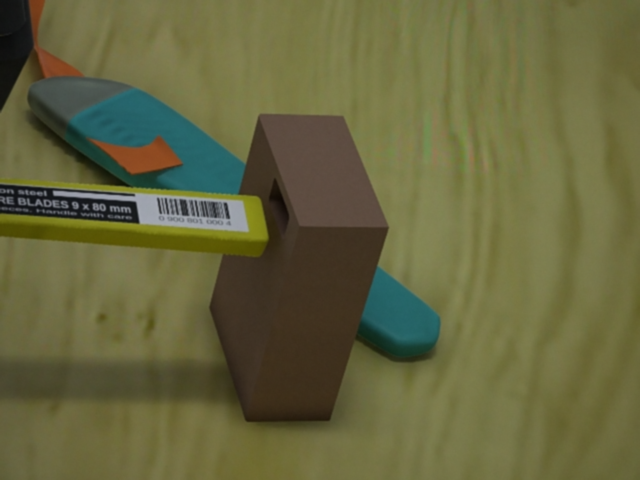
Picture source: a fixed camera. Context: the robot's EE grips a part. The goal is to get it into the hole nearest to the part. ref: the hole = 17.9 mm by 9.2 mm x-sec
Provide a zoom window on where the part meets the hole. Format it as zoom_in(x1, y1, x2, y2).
zoom_in(10, 80, 330, 400)
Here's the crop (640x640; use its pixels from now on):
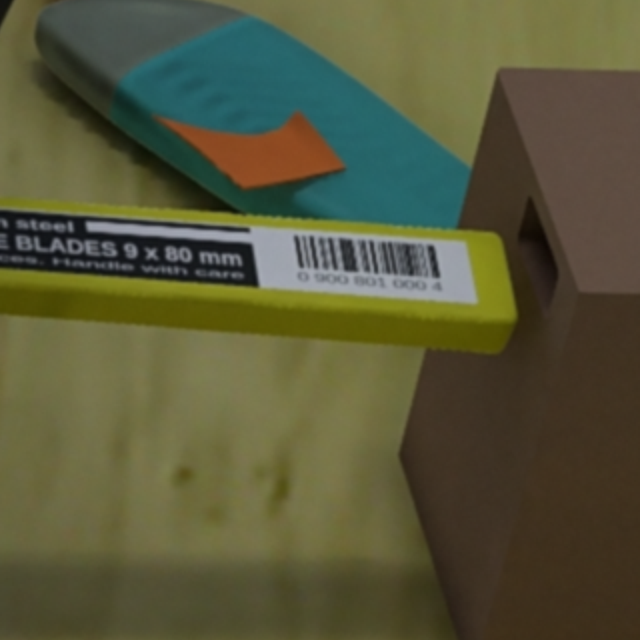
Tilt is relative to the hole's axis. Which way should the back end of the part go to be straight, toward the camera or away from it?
Away from the camera, by 2°.
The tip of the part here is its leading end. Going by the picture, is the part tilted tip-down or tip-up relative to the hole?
tip-down
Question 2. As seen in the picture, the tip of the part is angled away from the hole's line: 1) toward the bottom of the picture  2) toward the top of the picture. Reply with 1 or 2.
1
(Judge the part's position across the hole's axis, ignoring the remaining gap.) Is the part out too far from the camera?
Yes
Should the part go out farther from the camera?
No
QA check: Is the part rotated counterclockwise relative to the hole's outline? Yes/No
No
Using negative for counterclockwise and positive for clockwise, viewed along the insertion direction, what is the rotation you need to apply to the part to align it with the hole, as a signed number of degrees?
-11°
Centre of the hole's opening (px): (537, 257)
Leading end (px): (503, 293)
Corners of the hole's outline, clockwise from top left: (529, 191), (559, 272), (545, 323), (516, 241)
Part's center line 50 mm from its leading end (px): (164, 267)
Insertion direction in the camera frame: [0.94, 0.01, 0.33]
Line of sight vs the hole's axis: 72°
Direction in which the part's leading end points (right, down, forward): [0.93, 0.07, 0.36]
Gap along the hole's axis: 3.1 mm
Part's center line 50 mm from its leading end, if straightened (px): (160, 289)
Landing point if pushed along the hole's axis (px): (524, 293)
